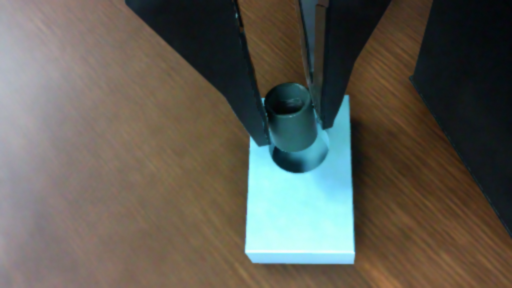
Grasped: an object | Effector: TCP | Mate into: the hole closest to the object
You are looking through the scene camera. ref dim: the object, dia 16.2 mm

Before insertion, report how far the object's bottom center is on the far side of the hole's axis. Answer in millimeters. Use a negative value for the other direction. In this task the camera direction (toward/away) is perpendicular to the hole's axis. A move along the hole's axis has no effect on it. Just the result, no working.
2

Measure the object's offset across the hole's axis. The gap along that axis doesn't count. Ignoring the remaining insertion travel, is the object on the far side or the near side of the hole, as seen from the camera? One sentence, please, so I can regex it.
It is on the far side.

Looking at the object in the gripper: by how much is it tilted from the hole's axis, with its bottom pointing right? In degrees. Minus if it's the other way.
1

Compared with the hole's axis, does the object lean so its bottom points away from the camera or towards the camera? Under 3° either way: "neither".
Towards
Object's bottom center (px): (294, 135)
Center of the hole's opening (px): (298, 144)
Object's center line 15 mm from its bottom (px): (289, 106)
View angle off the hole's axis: 24°
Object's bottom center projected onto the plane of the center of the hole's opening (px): (295, 138)
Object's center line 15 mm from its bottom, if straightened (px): (291, 116)
